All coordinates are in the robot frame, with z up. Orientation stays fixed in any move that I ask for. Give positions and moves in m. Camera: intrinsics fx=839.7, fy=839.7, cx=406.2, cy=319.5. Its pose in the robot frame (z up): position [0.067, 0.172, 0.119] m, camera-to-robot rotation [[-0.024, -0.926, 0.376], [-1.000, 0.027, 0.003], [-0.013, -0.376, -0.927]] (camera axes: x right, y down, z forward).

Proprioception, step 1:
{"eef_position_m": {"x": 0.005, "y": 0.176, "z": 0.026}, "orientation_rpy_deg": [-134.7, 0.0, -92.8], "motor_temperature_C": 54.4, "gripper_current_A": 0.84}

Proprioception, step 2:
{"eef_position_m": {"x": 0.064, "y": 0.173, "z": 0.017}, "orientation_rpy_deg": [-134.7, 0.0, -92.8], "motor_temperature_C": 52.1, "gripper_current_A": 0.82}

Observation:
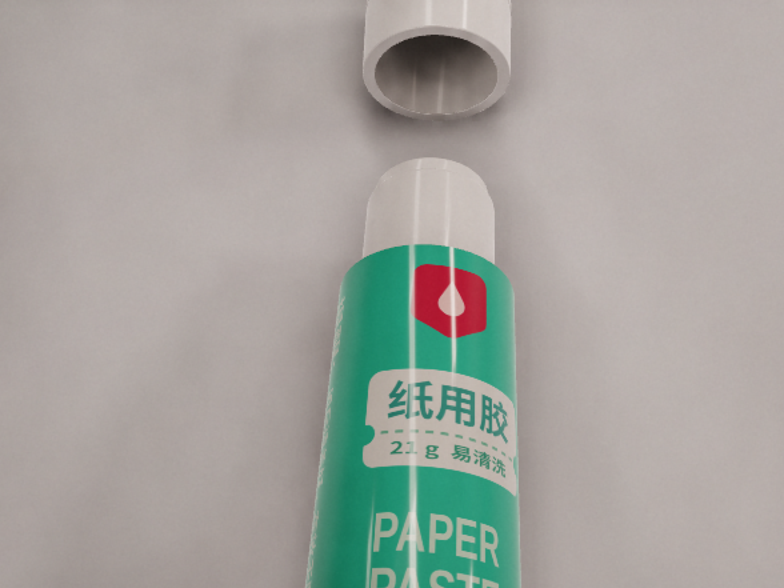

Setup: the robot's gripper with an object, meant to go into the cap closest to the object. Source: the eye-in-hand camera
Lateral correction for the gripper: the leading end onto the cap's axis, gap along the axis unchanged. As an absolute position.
{"x": 0.064, "y": 0.173, "z": 0.014}
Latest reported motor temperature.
52.1 C
